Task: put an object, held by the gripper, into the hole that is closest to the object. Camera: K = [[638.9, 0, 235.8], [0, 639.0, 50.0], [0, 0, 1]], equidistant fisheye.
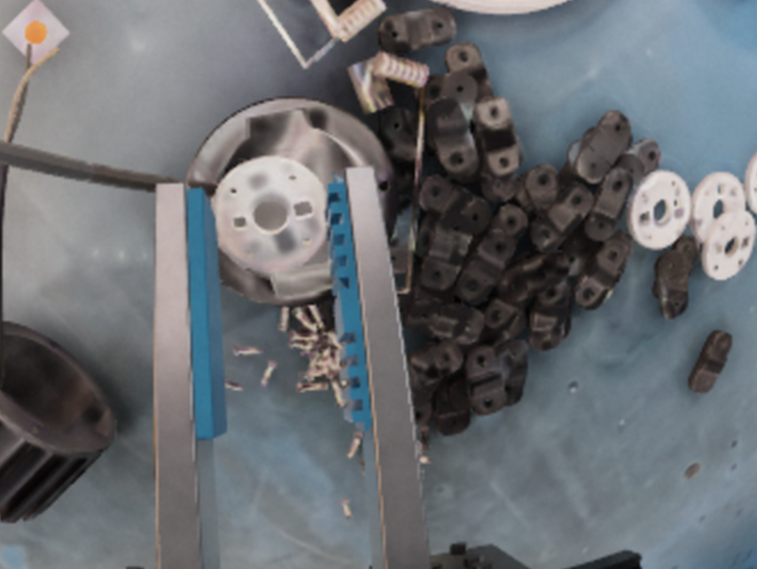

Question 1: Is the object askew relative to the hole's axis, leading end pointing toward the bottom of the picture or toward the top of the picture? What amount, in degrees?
Can't tell exactly from this view: somewhere between 35° up and 2° up. I'd look again from closer, or from another side.

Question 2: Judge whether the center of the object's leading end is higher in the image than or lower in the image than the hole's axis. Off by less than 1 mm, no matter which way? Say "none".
none

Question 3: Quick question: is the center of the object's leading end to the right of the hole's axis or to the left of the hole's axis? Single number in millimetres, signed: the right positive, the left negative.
-4.9

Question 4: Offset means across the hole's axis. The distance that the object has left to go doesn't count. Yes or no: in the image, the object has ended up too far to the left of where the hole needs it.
Yes

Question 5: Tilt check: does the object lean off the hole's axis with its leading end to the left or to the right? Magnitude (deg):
Unclear from this view: somewhere between 22° left and 12° right. I'd look again from closer, or from another side.

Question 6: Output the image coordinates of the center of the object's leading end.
(270, 214)

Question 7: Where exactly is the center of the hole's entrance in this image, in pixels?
(291, 204)

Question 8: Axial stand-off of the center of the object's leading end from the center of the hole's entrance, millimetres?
Unclear from nearly end-on: probably 6 to 22 mm. A side view would settle it.

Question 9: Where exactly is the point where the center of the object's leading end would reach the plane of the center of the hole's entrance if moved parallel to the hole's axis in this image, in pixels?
(270, 206)
